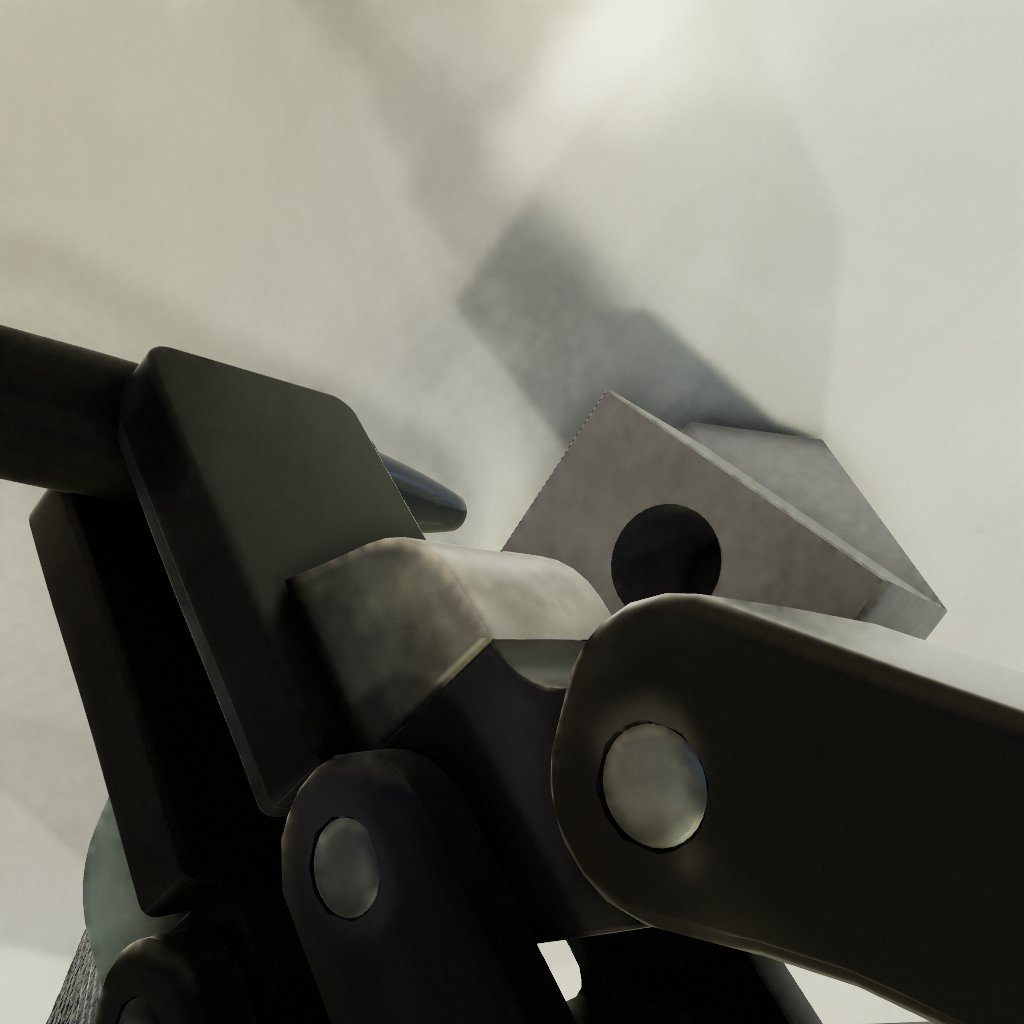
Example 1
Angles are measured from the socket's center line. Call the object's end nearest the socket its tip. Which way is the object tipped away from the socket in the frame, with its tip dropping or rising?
rising
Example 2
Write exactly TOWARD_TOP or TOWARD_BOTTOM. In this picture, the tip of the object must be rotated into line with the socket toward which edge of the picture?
TOWARD_BOTTOM
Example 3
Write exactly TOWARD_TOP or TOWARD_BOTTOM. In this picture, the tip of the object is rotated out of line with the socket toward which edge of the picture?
TOWARD_TOP
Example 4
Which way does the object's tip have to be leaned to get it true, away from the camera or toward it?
Away
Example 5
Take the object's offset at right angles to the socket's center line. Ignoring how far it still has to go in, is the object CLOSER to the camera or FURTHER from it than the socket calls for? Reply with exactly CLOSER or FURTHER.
FURTHER
